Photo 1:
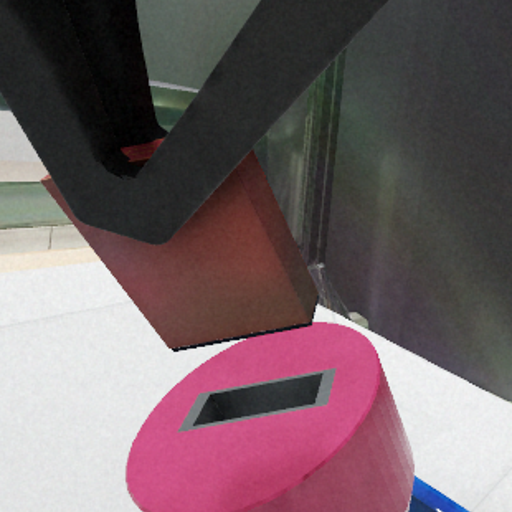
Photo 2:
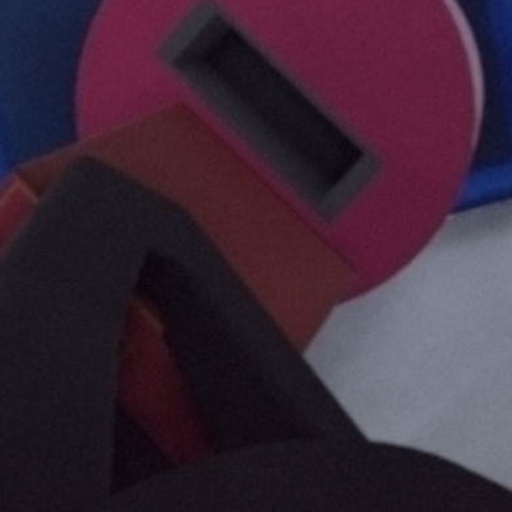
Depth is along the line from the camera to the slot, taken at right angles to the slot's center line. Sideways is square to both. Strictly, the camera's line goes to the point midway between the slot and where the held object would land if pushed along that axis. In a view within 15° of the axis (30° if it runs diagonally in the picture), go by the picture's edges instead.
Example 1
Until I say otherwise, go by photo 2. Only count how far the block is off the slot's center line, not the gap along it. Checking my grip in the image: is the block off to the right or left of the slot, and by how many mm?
Right, 3.8 mm
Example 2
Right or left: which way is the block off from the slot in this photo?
It's off to the right.
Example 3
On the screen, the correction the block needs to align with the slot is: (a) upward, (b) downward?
(a) upward
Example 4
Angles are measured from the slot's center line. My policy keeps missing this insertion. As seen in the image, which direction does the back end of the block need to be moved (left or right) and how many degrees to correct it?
Right, 4 degrees
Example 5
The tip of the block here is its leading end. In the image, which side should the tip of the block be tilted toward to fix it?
Left
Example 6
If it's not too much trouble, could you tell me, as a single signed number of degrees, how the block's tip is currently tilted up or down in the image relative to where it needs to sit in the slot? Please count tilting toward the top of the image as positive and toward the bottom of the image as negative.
+4°
